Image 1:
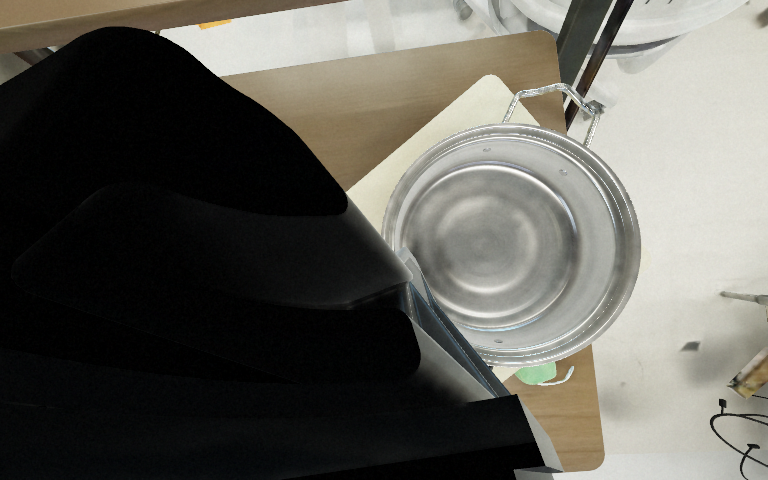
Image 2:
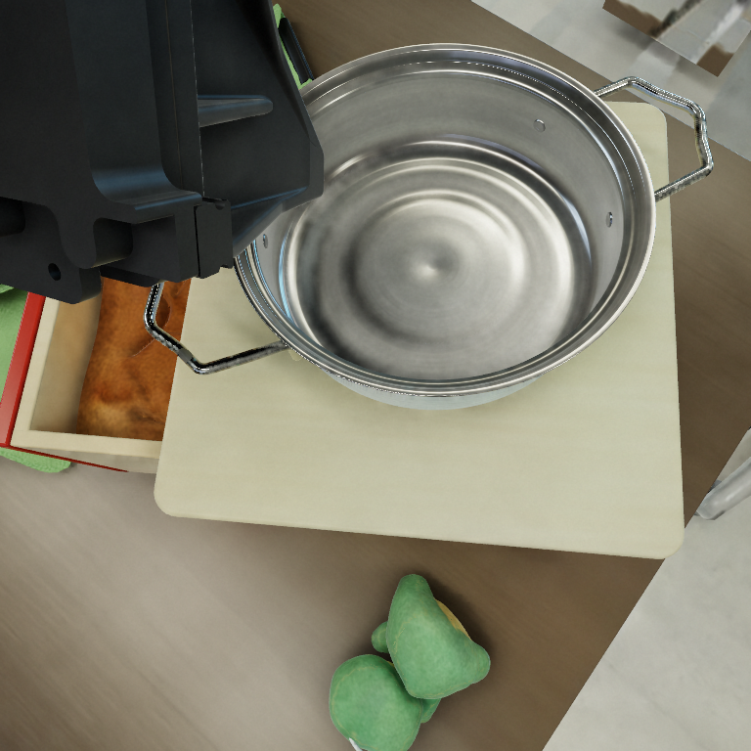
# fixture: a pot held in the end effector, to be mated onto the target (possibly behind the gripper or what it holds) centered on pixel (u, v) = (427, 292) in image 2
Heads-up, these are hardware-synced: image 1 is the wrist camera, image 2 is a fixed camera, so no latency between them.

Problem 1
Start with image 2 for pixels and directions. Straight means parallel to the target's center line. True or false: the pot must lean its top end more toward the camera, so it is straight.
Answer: True
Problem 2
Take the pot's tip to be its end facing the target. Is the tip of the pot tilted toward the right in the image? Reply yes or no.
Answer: yes
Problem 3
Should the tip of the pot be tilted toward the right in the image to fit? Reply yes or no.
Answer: no
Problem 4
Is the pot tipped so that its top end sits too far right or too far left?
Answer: left
